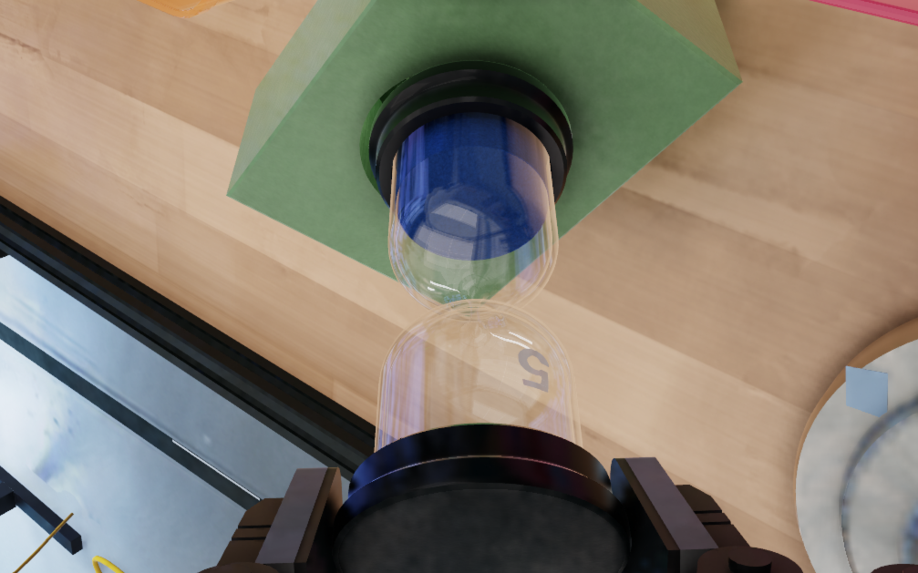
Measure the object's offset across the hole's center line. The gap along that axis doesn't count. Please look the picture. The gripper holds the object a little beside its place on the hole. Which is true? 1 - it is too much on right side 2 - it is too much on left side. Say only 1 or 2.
1
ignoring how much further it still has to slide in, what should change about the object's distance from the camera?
make it farther
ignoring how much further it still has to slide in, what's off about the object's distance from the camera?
it's too close
